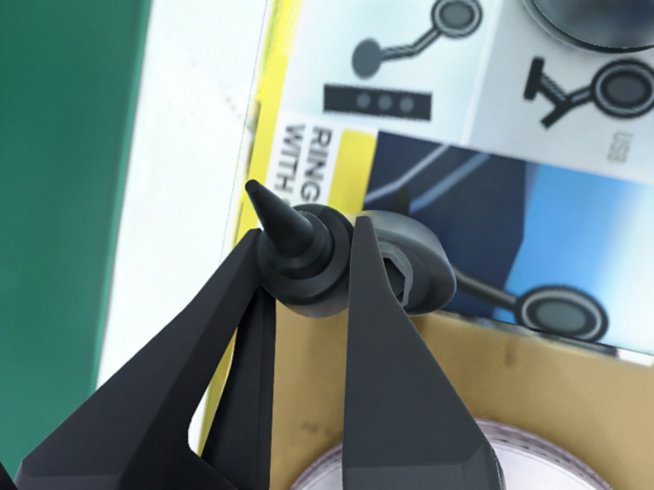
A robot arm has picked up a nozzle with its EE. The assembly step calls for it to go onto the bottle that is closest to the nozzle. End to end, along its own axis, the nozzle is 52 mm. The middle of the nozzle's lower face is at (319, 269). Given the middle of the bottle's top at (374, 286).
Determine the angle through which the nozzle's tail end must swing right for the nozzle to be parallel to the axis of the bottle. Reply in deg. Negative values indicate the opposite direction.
5
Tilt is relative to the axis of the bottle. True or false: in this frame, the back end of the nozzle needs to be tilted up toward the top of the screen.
False
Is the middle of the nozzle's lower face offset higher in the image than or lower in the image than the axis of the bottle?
higher
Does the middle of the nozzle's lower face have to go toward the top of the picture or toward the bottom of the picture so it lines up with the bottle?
down
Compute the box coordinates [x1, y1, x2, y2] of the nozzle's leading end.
[272, 224, 368, 318]
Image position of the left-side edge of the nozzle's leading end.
(272, 269)
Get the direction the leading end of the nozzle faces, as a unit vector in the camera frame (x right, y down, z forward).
[0.22, 0.33, 0.92]
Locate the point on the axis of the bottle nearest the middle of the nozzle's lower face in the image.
(371, 294)
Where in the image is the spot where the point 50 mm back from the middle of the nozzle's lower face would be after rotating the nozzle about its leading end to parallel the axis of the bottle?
(272, 319)
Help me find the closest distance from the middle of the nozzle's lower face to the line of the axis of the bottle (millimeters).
15.1 mm
